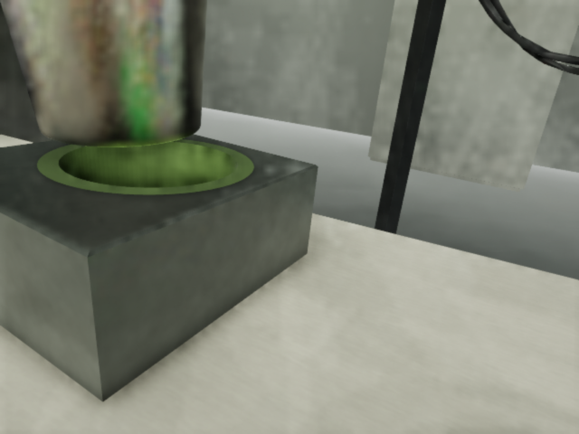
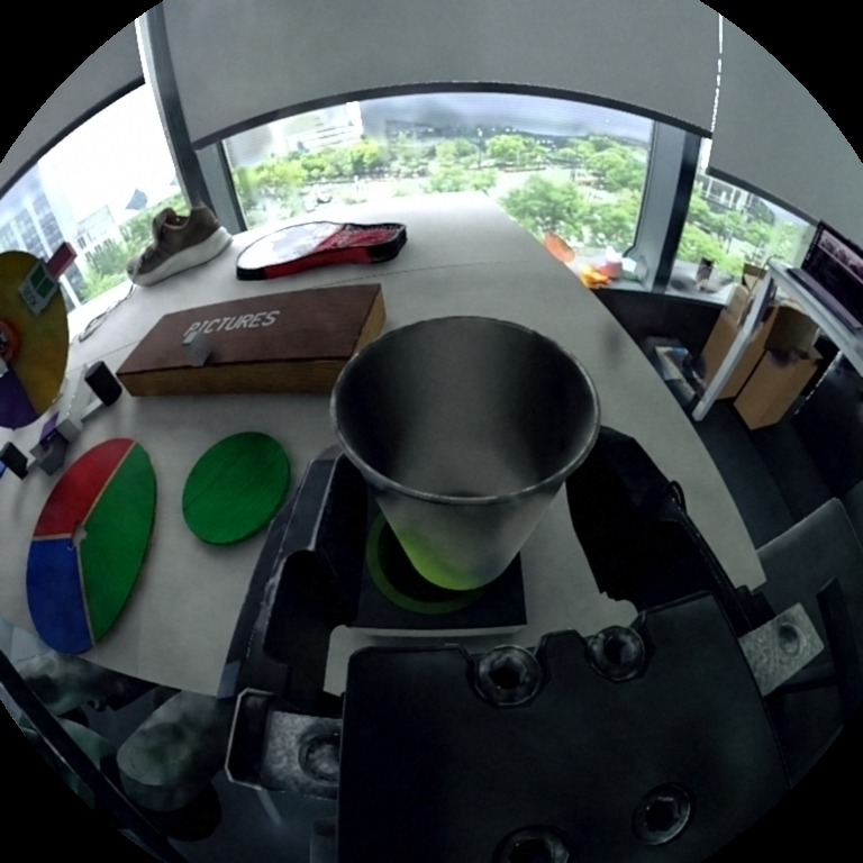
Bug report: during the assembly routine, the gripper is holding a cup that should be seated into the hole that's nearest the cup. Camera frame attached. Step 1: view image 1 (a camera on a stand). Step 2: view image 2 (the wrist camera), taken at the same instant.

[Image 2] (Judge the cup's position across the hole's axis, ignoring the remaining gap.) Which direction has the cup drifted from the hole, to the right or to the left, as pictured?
It has drifted to the right.

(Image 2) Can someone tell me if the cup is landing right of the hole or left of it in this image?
It's landing right of it.

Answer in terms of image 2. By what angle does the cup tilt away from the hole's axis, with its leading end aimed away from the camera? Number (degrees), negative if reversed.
-3

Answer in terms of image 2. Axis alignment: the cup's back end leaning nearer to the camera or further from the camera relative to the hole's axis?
further

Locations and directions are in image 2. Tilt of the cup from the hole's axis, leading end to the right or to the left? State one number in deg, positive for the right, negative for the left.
-1

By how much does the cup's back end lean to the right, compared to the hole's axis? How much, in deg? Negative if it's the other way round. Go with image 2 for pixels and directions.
1
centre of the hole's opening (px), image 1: [153, 159]
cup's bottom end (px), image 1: [125, 128]
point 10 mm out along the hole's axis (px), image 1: [152, 126]
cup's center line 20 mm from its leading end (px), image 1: [117, 57]
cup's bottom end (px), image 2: [461, 538]
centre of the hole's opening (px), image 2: [433, 546]
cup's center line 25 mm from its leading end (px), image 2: [462, 509]
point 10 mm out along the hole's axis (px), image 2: [432, 538]
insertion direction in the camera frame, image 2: [0.07, 0.62, 0.78]
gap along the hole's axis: 7.4 mm
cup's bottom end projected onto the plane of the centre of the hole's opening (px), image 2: [460, 544]
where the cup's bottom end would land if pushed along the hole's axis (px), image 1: [126, 152]
